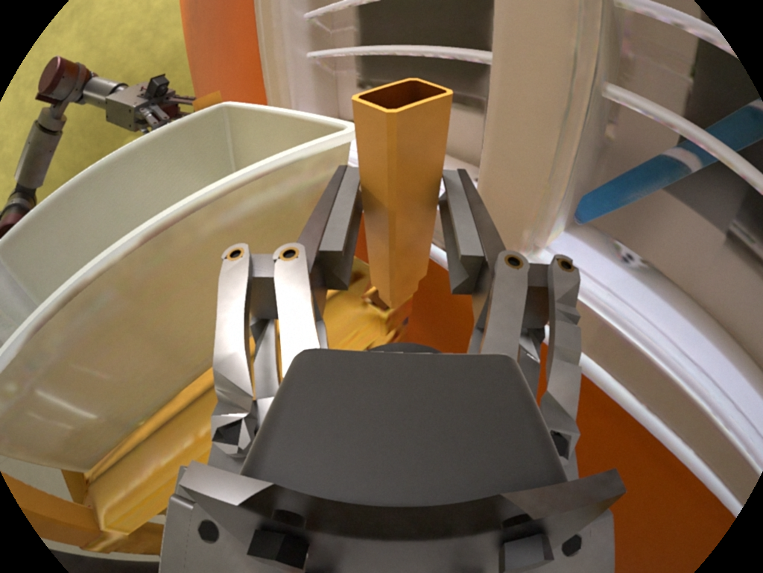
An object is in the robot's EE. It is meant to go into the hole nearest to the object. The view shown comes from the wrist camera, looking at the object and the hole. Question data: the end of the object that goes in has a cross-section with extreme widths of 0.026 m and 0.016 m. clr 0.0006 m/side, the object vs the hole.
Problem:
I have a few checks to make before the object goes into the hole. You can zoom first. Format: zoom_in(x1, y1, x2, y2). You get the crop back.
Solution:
zoom_in(310, 130, 530, 350)
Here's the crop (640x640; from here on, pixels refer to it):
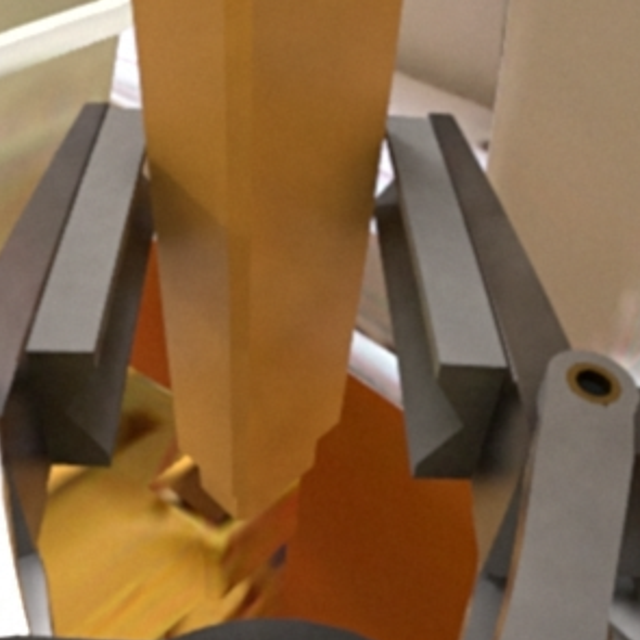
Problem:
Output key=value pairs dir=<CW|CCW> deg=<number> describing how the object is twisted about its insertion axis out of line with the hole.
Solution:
dir=CW deg=5
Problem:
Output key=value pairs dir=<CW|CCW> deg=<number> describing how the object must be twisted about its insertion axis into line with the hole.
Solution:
dir=CCW deg=5
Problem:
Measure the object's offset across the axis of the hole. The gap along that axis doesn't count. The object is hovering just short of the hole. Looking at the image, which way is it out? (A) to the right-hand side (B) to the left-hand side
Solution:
A
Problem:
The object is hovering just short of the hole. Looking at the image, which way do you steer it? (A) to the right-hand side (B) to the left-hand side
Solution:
B
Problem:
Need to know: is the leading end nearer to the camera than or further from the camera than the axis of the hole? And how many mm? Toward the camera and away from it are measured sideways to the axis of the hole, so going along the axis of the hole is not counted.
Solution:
Nearer, 7.9 mm
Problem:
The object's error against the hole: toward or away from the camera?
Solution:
Toward
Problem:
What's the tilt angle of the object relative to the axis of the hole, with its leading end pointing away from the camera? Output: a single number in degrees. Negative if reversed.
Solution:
13
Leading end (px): (258, 471)
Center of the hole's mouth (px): (224, 473)
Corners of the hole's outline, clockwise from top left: (163, 486), (234, 431), (283, 461), (212, 520)
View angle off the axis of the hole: 43 degrees
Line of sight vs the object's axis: 30 degrees
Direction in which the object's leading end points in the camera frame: [0.03, 0.52, 0.85]
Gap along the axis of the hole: 9.2 mm
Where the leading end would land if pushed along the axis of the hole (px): (257, 496)
